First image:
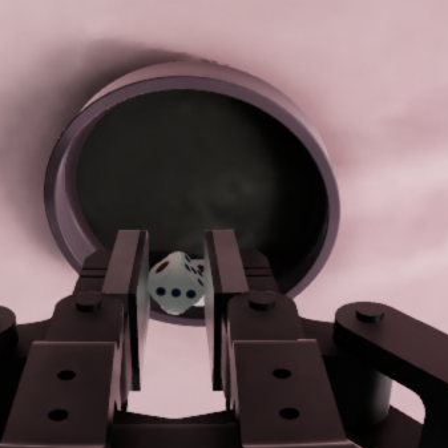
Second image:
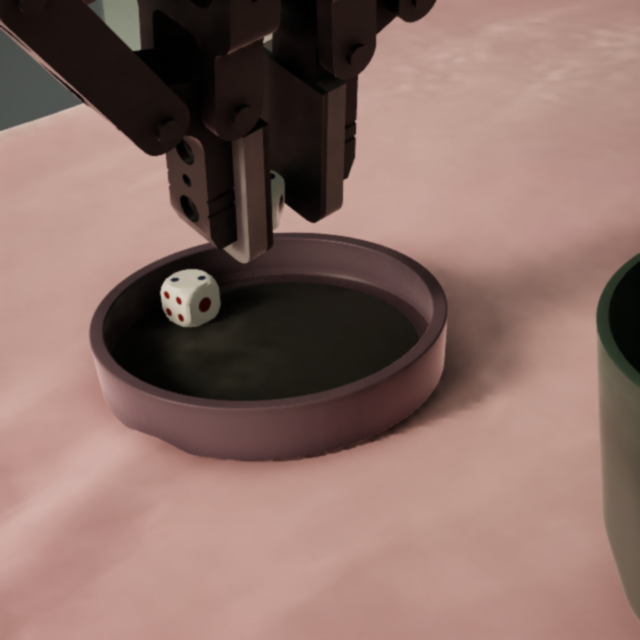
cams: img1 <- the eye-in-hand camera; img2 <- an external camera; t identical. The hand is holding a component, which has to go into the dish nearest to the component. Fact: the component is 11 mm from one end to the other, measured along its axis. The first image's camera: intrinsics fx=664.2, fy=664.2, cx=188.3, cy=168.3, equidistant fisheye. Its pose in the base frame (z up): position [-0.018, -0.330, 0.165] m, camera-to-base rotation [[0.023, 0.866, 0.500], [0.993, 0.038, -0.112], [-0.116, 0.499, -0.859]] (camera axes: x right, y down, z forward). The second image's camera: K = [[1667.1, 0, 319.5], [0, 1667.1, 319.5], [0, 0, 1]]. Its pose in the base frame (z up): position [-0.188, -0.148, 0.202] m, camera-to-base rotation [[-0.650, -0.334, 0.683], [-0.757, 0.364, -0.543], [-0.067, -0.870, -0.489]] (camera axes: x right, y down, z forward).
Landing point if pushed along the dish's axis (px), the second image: x=266, y=310
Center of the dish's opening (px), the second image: x=267, y=312
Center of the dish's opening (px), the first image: x=188, y=217
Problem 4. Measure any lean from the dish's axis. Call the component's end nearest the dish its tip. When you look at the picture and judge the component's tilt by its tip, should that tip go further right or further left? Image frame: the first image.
The tip should go further right.
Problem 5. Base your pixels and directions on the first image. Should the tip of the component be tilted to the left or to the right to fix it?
The tip should be tilted to the right.
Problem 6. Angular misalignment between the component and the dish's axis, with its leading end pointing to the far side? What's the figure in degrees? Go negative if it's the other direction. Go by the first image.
16
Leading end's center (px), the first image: x=176, y=273
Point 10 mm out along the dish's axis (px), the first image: x=184, y=238
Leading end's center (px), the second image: x=257, y=218
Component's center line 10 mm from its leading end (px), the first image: x=176, y=291
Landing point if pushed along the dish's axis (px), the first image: x=188, y=219
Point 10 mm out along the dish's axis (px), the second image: x=264, y=274
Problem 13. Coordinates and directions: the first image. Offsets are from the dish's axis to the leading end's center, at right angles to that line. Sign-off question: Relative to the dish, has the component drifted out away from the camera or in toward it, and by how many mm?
Out away from the camera, 0.8 mm
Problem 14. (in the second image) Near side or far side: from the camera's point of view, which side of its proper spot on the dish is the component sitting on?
Far side
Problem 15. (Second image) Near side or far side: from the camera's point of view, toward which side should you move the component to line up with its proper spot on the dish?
Near side
